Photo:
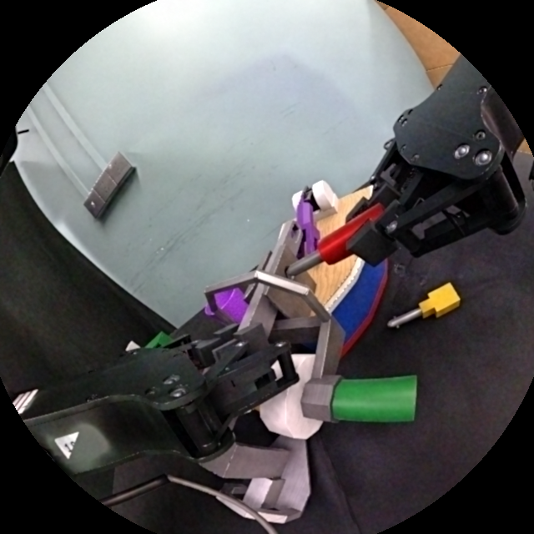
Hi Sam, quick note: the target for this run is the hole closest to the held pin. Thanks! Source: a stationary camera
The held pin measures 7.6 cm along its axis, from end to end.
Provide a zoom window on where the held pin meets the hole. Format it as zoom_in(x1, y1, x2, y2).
zoom_in(260, 240, 360, 340)
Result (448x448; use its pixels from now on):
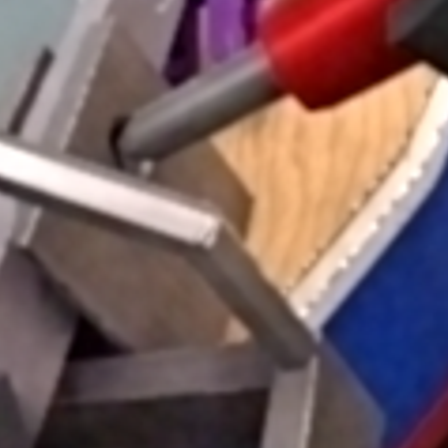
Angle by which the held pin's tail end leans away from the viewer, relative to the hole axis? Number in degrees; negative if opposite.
-7
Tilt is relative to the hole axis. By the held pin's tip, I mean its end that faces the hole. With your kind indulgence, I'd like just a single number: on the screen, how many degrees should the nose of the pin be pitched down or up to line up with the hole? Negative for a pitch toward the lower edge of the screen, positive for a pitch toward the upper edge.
+10°
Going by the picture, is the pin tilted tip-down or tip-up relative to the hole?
tip-down
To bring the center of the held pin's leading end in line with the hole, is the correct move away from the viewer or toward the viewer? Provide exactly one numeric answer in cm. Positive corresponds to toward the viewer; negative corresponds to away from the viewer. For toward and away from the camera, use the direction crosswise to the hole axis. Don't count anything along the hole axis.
-0.67
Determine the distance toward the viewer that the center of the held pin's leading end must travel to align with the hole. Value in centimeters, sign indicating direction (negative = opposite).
-0.67
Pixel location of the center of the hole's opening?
(130, 148)
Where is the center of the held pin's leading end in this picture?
(128, 149)
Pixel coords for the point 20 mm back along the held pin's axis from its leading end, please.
(224, 97)
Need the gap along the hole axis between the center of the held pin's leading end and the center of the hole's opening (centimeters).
0.41
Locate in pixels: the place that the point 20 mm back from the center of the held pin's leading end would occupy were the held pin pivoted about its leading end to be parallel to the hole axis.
(241, 117)
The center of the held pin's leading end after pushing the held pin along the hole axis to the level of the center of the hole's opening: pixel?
(107, 155)
